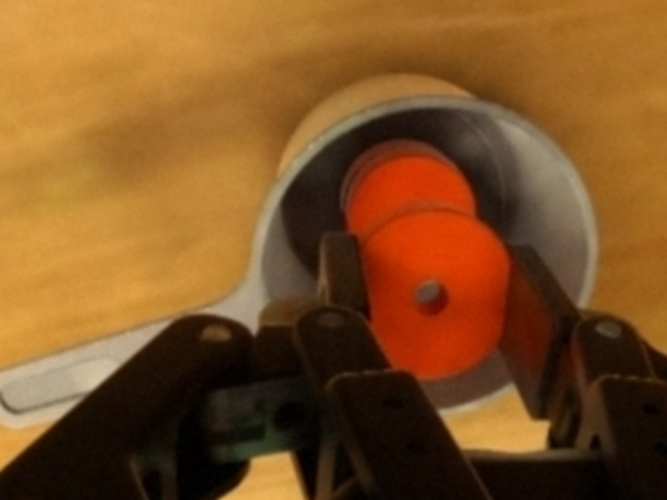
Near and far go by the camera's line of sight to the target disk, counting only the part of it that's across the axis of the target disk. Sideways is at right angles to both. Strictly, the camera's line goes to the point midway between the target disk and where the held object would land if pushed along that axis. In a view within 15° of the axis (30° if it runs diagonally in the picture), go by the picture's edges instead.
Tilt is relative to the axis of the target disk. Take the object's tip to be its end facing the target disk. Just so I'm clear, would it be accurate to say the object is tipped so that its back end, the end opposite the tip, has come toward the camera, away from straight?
Yes
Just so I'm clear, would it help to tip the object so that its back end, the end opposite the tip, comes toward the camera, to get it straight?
No
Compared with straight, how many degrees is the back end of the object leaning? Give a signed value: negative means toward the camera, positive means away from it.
-10°
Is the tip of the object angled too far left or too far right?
Too far left
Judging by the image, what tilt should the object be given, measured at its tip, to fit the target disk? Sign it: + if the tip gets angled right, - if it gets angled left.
5°
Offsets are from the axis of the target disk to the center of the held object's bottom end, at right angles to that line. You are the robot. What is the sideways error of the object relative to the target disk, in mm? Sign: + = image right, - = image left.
-3 mm
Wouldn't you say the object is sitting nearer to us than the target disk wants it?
Yes
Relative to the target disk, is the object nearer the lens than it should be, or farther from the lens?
Nearer
